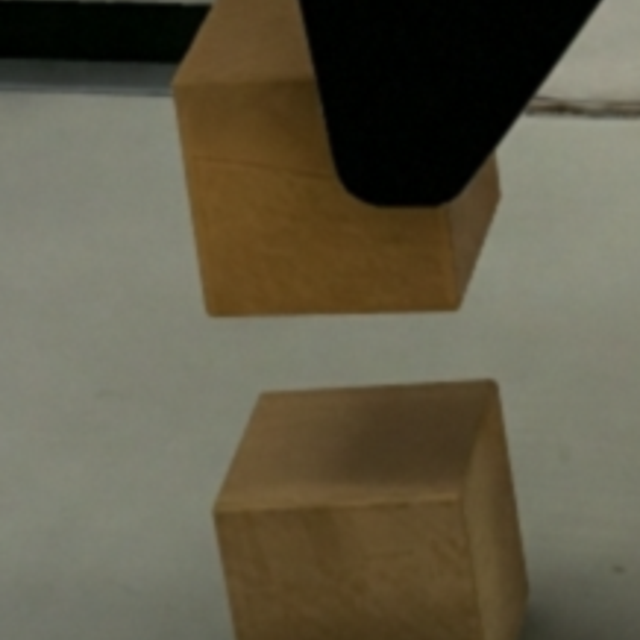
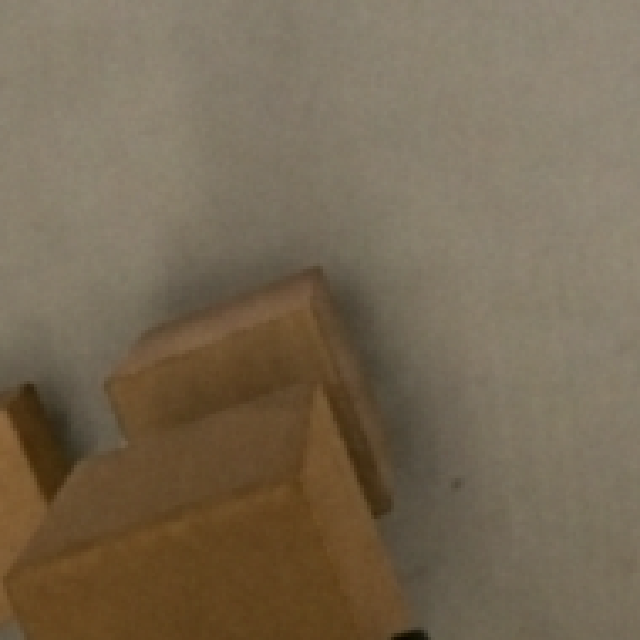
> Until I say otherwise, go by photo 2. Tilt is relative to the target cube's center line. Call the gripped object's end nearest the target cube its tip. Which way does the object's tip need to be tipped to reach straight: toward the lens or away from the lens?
Away from the lens, by 2°.

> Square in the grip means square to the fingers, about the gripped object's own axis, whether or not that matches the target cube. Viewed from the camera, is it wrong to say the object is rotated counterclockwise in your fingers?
No

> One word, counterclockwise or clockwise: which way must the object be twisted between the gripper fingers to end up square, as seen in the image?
clockwise

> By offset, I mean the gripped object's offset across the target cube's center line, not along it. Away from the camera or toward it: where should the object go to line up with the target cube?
Toward it

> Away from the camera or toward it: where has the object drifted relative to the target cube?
Away from it

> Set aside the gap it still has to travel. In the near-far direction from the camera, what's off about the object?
It's too far from the camera.

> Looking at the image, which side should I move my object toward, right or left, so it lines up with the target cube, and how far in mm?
Left, 2.6 mm
